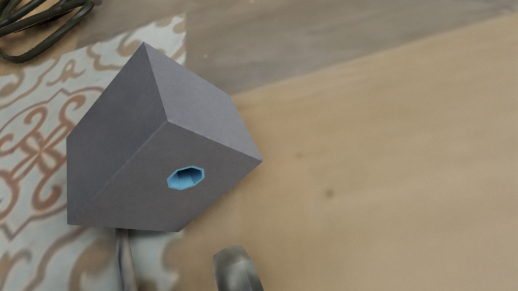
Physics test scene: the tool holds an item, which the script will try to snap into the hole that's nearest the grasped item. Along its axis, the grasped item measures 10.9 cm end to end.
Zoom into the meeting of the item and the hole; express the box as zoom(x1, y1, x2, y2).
zoom(100, 51, 340, 291)
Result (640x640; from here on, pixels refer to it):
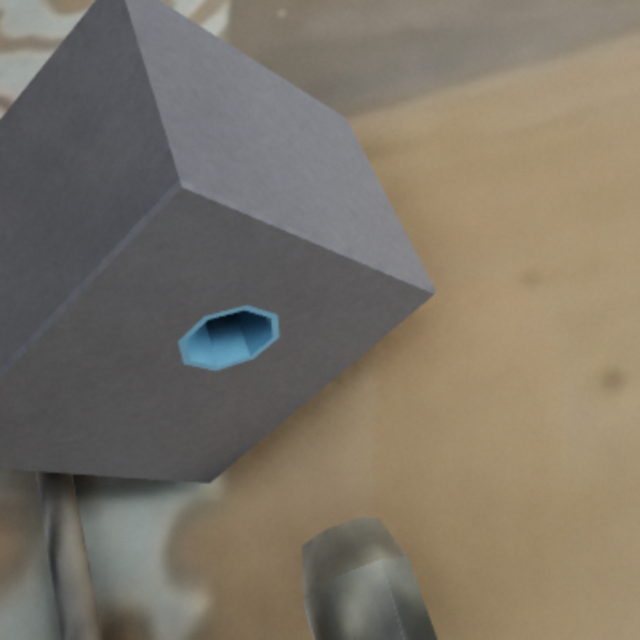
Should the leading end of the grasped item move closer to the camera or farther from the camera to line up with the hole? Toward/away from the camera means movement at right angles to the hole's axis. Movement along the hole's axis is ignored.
Farther
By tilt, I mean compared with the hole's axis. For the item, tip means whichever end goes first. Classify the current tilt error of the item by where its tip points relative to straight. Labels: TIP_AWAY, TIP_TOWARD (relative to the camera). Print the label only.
TIP_TOWARD
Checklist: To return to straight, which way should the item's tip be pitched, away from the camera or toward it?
The tip should be pitched 3° away from the camera.
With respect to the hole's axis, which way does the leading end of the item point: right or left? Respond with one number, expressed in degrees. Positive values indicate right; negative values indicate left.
+1
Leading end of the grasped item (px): [340, 536]
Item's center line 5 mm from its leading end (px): [358, 590]
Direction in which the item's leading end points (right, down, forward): [-0.38, -0.76, 0.53]
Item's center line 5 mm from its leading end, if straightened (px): [358, 589]
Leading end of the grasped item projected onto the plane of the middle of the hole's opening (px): [254, 287]
